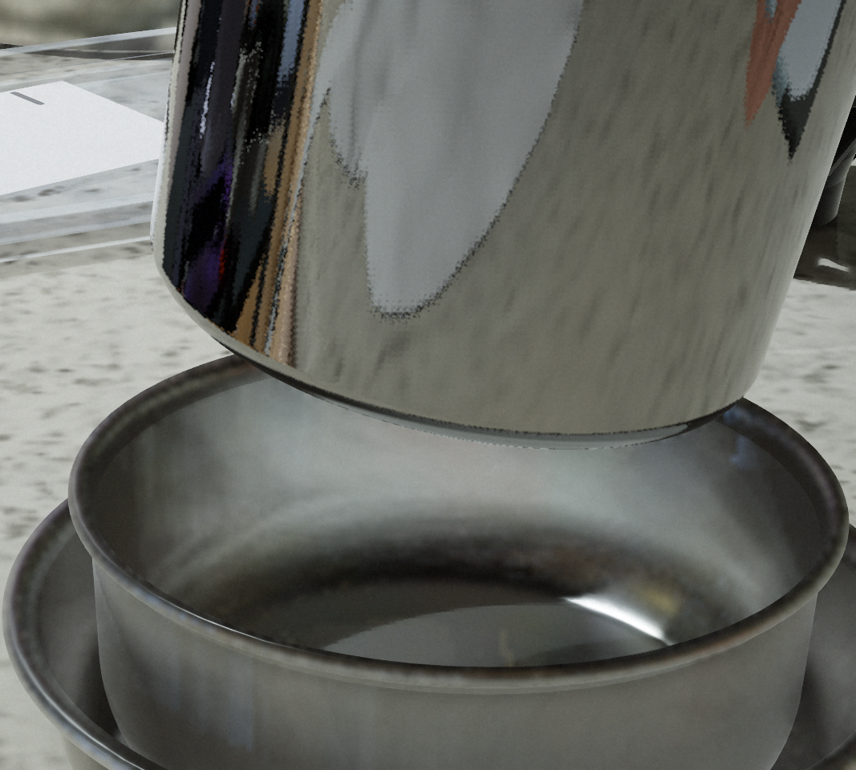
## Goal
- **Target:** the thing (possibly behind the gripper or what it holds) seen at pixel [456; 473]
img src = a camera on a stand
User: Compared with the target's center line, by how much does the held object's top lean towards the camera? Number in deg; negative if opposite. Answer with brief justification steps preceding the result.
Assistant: If it were straight, the held object would be seen about 69° from end-on
It's seen about 65° from end-on
Its top leans 69 - 65 = 4° towards the camera, so its bottom points away from the camera
Final answer: +4
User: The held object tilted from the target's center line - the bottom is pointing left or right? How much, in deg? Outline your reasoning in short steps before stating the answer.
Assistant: Bottom at (453, 298)
30 mm back along its center line: (498, 106)
If it were straight, that would be at (462, 97)
The difference has a component of 37.1 px right
At about 7.21 px/mm, that's 37.1 / 7.21 = 5.1 mm
Its top leans asin(5.1 / 30) = 10° that way, so its bottom points left
Final answer: Left, 10°
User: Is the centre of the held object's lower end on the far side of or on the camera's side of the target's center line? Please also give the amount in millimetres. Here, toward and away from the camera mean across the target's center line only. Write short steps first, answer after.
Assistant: Bottom at (453, 298), target at (456, 473)
Gap along the axis ≈ 22.9 mm
Pushed straight in, it lands at (447, 442)
Its miss has a component of 31.3 px away from the camera
Scale that way ≈ 2.91 px/mm
Offset = 31.3 / 2.91 = 10.8 mm
Final answer: Far side, 10.8 mm
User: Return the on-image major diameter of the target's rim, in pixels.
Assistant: 746 px
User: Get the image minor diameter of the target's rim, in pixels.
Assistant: 327 px
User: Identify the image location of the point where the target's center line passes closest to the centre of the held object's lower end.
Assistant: (462, 326)
